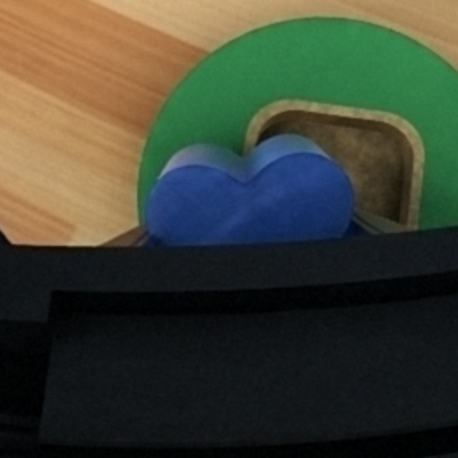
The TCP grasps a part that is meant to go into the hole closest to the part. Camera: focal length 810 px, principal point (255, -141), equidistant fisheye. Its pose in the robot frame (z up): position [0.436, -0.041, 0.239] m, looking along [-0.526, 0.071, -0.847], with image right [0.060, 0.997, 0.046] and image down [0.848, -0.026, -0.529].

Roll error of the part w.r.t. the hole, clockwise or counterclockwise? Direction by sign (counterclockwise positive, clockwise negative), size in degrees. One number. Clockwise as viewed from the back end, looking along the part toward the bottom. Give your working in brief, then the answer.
Across its bottom, its midline runs from (167, 226) to (333, 209)
Matched to the hole, that would run from (167, 204) to (332, 230)
So it's rolled about 16° counterclockwise
Final answer: +16
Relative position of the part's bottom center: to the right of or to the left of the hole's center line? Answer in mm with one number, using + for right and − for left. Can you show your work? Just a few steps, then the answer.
Bottom at (250, 219), hole at (330, 192)
Gap along the axis ≈ 7.0 mm
Pushed straight in, it lands at (249, 222)
Its miss has a component of 81.5 px left
Scale that way ≈ 4.4 px/mm
Offset = 81.5 / 4.4 = 18.5 mm
Final answer: -18.5
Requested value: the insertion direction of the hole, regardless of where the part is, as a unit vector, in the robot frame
[0.00, 0.00, -1.00]
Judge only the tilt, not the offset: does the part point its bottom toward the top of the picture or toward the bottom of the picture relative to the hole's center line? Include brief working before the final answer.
Bottom at (250, 219)
20 mm back along its center line: (252, 237)
If it were straight, that would be at (254, 207)
The difference has a component of 29.7 px toward the bottom of the picture
At about 4.99 px/mm, that's 29.7 / 4.99 = 6.0 mm
Its back end leans asin(6.0 / 20) = 17° that way, so its bottom points toward the top of the picture
Final answer: Up
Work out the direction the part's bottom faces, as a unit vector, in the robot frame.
[-0.30, 0.04, -0.95]
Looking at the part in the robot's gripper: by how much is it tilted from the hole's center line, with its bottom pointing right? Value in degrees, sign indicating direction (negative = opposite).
+1
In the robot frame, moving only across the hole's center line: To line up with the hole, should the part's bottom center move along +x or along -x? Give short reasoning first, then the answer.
Move right ≈ 18.5 mm, along [0.06, 1.00, 0.00]
Move toward the bottom of the picture ≈ -7.0 mm, along [1.00, -0.06, 0.00]
x: 18.5 × 0.06 + -7.0 × 1.0 = -5.9 mm
Final answer: -x
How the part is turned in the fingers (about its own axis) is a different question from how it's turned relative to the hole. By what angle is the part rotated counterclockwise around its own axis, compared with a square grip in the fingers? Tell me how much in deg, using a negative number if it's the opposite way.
+3
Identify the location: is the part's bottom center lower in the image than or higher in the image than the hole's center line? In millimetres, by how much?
Lower, 7.0 mm
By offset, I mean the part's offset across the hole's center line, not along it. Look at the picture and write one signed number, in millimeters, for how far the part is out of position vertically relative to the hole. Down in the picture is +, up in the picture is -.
+7.0 mm
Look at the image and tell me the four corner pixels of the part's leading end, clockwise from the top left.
(158, 146), (324, 129), (341, 286), (176, 303)
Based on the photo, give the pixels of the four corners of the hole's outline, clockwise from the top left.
(261, 104), (417, 125), (401, 280), (236, 259)
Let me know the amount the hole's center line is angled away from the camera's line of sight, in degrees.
11°
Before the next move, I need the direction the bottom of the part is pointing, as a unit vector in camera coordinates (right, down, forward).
[-0.02, 0.25, 0.97]
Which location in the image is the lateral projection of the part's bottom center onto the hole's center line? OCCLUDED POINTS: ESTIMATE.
(334, 187)
